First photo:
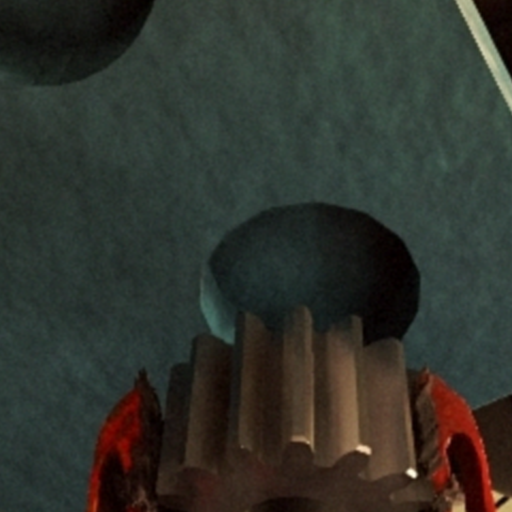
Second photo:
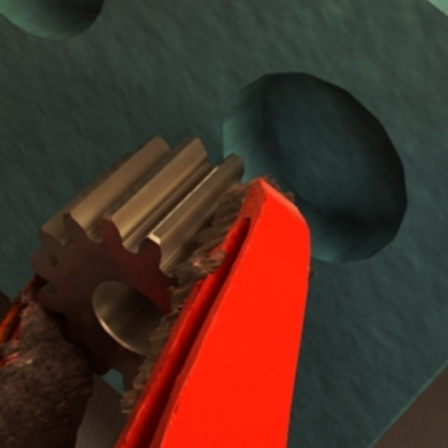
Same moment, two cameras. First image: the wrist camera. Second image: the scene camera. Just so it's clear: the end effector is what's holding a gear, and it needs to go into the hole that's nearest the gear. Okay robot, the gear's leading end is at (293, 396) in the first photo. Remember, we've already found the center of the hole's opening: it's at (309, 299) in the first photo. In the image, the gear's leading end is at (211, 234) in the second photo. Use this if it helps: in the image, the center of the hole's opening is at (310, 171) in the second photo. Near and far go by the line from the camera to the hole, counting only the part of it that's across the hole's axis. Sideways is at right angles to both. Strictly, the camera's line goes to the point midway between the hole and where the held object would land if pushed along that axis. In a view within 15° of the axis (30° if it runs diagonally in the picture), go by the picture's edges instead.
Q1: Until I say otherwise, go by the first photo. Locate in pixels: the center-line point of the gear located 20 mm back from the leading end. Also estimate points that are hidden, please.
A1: (293, 496)
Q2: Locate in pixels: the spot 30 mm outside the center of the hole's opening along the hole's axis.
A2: (308, 409)
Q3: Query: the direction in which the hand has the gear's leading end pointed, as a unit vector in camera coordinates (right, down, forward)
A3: [0.03, -0.78, 0.62]
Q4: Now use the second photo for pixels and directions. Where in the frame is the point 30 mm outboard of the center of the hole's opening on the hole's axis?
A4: (226, 245)
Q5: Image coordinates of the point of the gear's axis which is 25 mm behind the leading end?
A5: (132, 318)
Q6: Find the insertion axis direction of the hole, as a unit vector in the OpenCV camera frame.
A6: [0.51, -0.49, 0.71]
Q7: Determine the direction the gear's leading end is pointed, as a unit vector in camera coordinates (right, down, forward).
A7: [0.46, -0.56, 0.69]
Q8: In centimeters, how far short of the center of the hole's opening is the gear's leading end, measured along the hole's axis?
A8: 2.98 cm
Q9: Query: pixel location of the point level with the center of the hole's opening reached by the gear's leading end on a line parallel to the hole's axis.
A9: (295, 161)
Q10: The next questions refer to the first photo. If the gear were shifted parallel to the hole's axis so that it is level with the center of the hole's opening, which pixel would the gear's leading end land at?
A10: (296, 288)
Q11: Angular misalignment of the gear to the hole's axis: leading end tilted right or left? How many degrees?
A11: left, 0.6°
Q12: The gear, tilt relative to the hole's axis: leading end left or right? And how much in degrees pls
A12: left, 0.6°
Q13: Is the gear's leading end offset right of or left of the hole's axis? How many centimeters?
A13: left, 0.26 cm
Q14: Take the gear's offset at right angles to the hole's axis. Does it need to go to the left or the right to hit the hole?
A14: right
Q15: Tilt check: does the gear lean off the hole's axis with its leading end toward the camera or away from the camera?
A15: toward
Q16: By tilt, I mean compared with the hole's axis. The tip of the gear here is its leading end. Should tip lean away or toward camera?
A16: away
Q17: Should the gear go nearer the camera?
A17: No
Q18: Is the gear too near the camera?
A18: Yes
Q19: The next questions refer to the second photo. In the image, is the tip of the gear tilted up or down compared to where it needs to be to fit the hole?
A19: up
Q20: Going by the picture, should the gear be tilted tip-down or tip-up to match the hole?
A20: tip-down
